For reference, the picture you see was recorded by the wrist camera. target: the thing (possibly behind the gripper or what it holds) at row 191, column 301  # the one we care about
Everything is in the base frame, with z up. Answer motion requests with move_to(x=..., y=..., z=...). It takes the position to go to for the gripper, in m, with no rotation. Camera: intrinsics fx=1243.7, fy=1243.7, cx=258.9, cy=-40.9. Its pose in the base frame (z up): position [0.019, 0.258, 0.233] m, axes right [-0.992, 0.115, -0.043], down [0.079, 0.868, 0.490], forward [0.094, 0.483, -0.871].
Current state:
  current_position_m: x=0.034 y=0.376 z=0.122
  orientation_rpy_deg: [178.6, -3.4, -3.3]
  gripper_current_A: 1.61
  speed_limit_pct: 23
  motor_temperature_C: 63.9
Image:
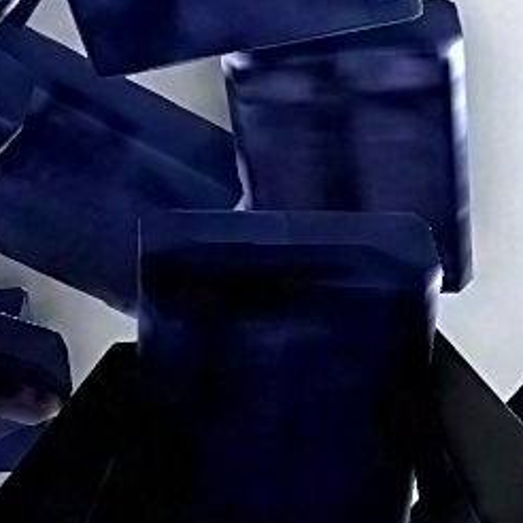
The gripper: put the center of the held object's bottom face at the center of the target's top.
move_to(x=0.030, y=0.374, z=0.092)
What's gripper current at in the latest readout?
1.61 A
